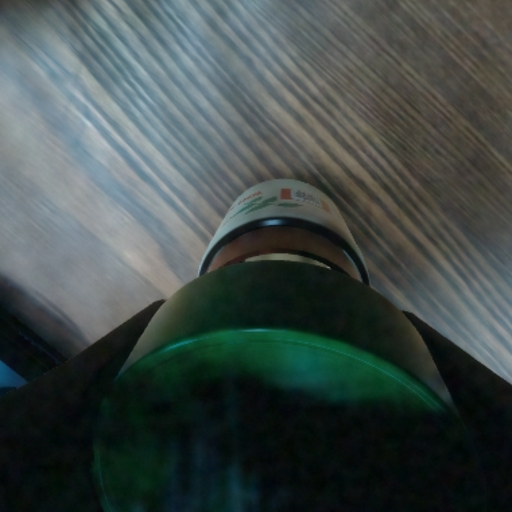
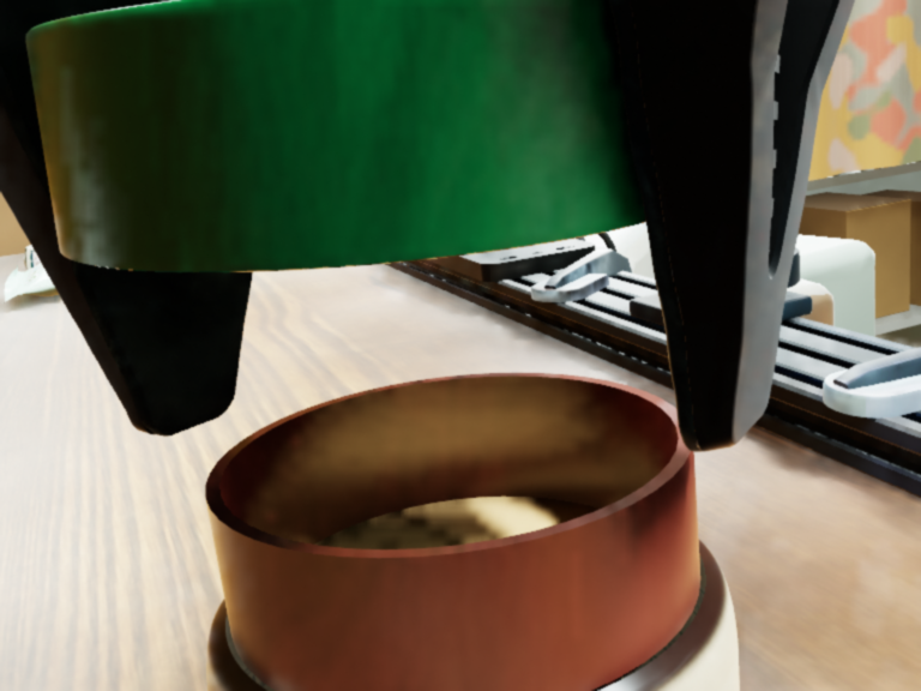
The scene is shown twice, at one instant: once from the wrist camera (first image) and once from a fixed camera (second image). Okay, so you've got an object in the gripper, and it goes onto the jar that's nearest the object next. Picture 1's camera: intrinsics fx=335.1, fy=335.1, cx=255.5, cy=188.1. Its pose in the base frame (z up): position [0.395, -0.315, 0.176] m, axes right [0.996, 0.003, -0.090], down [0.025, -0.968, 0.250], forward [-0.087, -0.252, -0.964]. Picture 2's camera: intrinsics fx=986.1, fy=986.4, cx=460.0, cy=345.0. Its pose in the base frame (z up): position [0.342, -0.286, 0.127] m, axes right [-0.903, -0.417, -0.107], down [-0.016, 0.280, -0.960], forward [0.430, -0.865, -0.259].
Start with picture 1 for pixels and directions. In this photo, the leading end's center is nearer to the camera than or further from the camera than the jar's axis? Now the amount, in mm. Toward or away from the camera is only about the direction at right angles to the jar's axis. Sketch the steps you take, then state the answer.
Picture 1: leading end at (279, 394), jar at (280, 333)
Picture 2: leading end at (387, 209), jar at (448, 443)
Let g be the gap along the axis, d the offset away from picture 1's camera, and s the offset to the right in picture 1
s ≈ 0.1 mm
In picture 1 it looks 12.7 mm out along the axis: 0.61 g + 0.79 d = 12.7
In picture 2 it looks 26.0 mm out along the axis: 0.94 g + 0.31 d + 0.16 s = 26.0
Solving: g = 30.0 mm, d = -7.1 mm
Answer: Nearer, 7.1 mm
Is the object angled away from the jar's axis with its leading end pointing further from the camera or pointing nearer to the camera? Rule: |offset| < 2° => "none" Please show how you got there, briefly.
Leading end at (279, 394)
20 mm back along its center line: (274, 495)
If it were straight, that would be at (277, 494)
The difference has a component of 0.9 px further from the camera
At about 4.37 px/mm, that's 0.9 / 4.37 = 0.2 mm
Its rear end leans asin(0.2 / 20) = 1° that way, so its leading end points nearer to the camera
Answer: none
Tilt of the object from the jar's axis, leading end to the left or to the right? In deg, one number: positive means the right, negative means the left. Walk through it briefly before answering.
Leading end at (279, 394)
20 mm back along its center line: (274, 495)
If it were straight, that would be at (277, 494)
The difference has a component of 3.2 px to the left
At about 5.97 px/mm, that's 3.2 / 5.97 = 0.5 mm
Its rear end leans asin(0.5 / 20) = 1° that way, so its leading end points to the right
Answer: 1
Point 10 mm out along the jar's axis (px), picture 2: (439, 366)
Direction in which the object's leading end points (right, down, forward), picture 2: [0.08, 0.96, 0.26]
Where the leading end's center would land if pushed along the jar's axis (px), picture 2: (419, 466)
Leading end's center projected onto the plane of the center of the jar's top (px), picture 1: (281, 313)
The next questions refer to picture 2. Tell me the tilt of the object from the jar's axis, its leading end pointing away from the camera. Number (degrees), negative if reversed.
0
